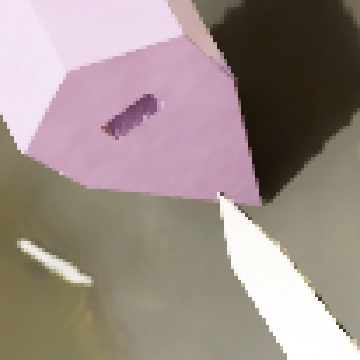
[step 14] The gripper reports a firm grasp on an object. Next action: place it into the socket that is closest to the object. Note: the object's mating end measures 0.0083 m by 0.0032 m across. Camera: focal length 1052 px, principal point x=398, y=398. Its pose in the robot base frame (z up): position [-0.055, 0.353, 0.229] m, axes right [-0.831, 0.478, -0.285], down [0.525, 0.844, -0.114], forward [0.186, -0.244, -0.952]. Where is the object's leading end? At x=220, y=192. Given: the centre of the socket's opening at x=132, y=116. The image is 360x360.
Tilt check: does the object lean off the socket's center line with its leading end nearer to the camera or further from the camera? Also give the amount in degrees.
Nearer, 7°
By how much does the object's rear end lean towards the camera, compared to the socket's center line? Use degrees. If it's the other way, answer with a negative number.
-7
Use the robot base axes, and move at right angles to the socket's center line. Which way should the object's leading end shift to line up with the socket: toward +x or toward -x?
+x
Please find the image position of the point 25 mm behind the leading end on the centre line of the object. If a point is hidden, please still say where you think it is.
x=286, y=307
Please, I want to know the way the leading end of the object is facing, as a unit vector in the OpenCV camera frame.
[-0.50, -0.86, 0.12]
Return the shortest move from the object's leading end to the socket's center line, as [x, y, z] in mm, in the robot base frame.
[7.5, 0.0, 1.2]
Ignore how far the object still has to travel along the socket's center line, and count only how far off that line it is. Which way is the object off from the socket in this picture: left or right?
right
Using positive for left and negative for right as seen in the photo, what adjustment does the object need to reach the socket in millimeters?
+7.6 mm
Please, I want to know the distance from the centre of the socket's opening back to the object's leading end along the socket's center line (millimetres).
22.7 mm
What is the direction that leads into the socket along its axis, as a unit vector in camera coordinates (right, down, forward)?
[-0.48, -0.84, 0.24]
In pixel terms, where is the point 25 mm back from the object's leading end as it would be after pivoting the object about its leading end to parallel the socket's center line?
x=281, y=304
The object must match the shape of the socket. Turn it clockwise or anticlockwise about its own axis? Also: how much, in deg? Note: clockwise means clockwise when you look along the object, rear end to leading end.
Can't tell exactly from this view: probably between 13° clockwise and 19° anticlockwise. A closer look or another angle would help.
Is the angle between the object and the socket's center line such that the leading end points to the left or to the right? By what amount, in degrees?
Left, 1°
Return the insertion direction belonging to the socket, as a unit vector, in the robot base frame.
[0.00, -1.00, 0.00]
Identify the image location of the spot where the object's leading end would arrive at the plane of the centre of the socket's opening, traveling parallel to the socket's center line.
x=167, y=96
